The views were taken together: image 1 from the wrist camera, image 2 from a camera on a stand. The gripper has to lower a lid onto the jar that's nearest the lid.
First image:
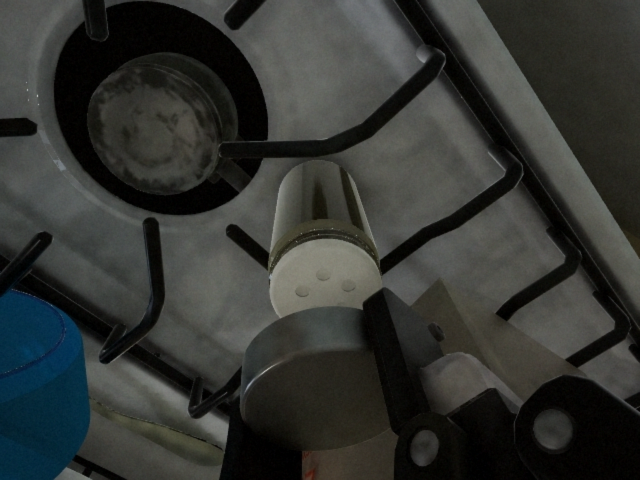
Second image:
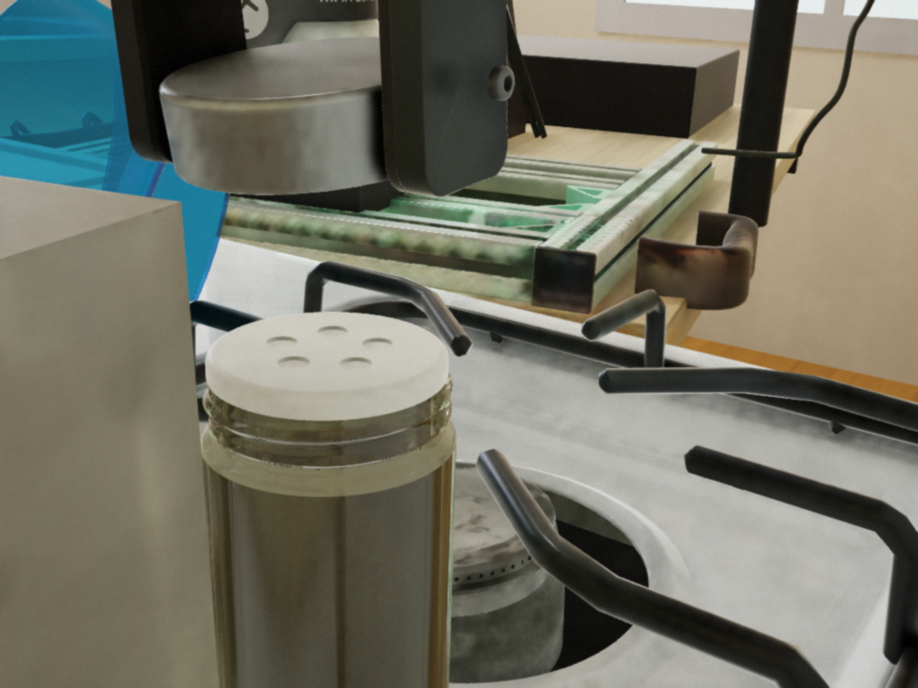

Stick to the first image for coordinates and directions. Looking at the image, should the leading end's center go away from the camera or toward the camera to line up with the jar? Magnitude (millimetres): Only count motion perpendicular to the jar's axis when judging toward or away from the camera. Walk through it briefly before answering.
The first image: leading end at (323, 363), jar at (326, 294)
The second image: leading end at (321, 150), jar at (328, 347)
Let g be the gap along the axis, d the offset away from the first image's camera, and s the offset to the right in the first image
s ≈ -2.4 mm
In the first image it looks 18.8 mm out along the axis: 0.58 g + 0.81 d + 0.01 s = 18.8
In the second image it looks 30.6 mm out along the axis: 0.94 g - 0.06 d - 0.34 s = 30.6
Solving: g = 31.7 mm, d = 0.5 mm
Answer: 0.5 mm toward

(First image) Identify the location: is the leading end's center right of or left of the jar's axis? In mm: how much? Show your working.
Leading end at (323, 363), jar at (326, 294)
Gap along the axis ≈ 31.8 mm
Pushed straight on, it lands at (319, 295)
Its miss has a component of 6.8 px left
Scale that way ≈ 2.88 px/mm
Offset = 6.8 / 2.88 = 2.4 mm
Answer: 2.4 mm left

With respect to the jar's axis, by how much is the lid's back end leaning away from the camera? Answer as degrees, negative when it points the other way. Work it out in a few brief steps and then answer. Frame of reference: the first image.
Leading end at (323, 363)
10 mm back along its center line: (328, 395)
If it were straight, that would be at (325, 392)
The difference has a component of 3.7 px away from the camera
At about 2.75 px/mm, that's 3.7 / 2.75 = 1.3 mm
Its back end leans asin(1.3 / 10) = 7° that way, so its leading end points toward the camera
Answer: +7
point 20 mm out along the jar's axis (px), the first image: (329, 333)
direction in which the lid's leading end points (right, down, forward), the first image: [-0.11, -0.57, 0.81]
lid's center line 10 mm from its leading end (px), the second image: (312, 85)
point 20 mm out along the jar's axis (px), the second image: (327, 228)
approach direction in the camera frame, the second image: [-0.03, 0.94, 0.34]
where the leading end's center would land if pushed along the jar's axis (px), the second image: (323, 342)

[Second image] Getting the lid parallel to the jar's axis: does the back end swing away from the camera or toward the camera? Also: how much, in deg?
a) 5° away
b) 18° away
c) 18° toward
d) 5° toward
a

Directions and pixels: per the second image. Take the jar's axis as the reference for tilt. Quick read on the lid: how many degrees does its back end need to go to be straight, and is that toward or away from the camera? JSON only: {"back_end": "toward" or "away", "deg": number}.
{"back_end": "away", "deg": 5}
